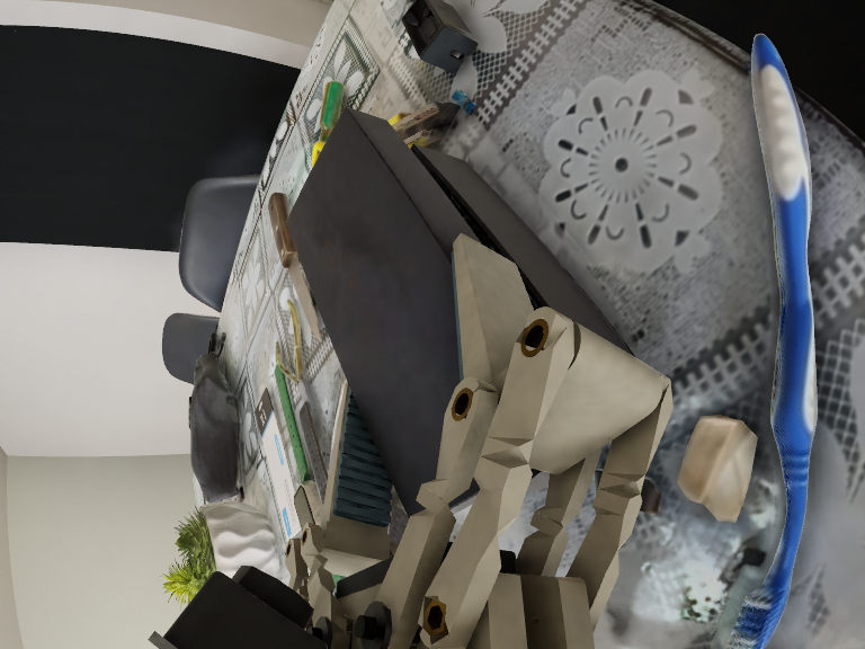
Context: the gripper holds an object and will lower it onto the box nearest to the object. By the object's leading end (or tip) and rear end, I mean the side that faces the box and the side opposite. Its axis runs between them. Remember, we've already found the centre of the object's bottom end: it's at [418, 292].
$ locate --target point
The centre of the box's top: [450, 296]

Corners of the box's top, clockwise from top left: [413, 140], [623, 403], [496, 508], [361, 244]

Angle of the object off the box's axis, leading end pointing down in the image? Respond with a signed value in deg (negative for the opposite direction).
-1

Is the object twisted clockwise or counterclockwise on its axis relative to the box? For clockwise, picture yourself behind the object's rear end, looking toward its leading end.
Clockwise
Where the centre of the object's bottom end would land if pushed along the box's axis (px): [442, 294]

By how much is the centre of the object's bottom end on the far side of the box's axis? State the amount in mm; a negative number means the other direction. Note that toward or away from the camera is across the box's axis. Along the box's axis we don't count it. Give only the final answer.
4.6

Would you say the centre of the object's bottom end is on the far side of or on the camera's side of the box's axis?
Far side
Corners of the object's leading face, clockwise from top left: [386, 118], [601, 421], [460, 512], [324, 227]
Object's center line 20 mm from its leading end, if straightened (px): [372, 288]
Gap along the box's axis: 11.6 mm

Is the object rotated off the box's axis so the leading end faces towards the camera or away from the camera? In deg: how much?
Away, 6°

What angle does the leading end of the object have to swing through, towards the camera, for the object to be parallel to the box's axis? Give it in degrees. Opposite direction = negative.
6
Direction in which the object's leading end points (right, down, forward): [0.72, 0.00, 0.69]
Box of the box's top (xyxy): [361, 140, 623, 508]
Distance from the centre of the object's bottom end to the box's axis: 4.7 mm
